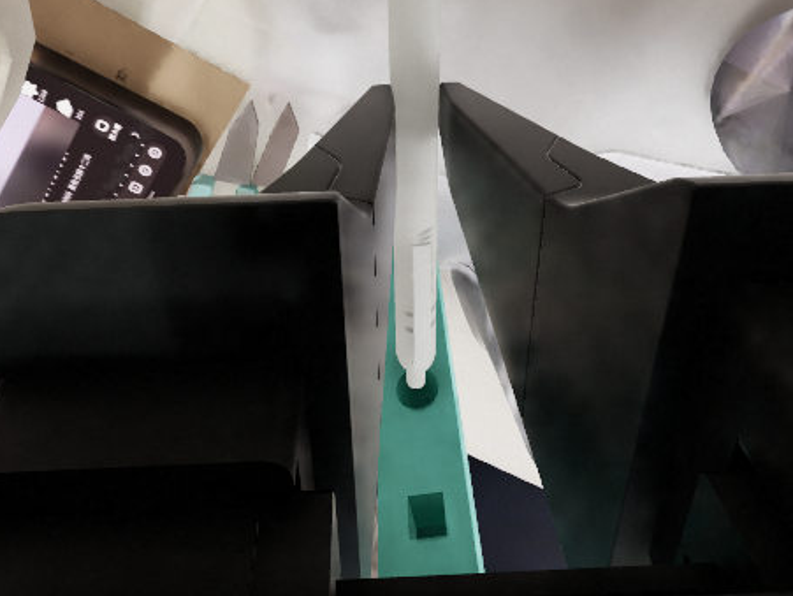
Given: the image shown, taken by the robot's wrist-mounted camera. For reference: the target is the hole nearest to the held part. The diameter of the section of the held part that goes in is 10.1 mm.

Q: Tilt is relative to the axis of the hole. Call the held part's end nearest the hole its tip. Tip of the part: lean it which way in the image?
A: Right
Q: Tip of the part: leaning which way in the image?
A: Left
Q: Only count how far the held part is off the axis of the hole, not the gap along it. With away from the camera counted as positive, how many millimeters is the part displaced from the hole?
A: -1.9 mm
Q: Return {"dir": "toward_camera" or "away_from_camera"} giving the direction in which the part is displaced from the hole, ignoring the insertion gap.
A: {"dir": "toward_camera"}
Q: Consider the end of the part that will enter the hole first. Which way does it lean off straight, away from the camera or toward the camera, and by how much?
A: Away from the camera, 3°
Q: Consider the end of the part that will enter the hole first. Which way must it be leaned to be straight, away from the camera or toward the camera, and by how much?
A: Toward the camera, 3°
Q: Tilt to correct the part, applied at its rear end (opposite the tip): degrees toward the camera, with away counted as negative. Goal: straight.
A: -3°
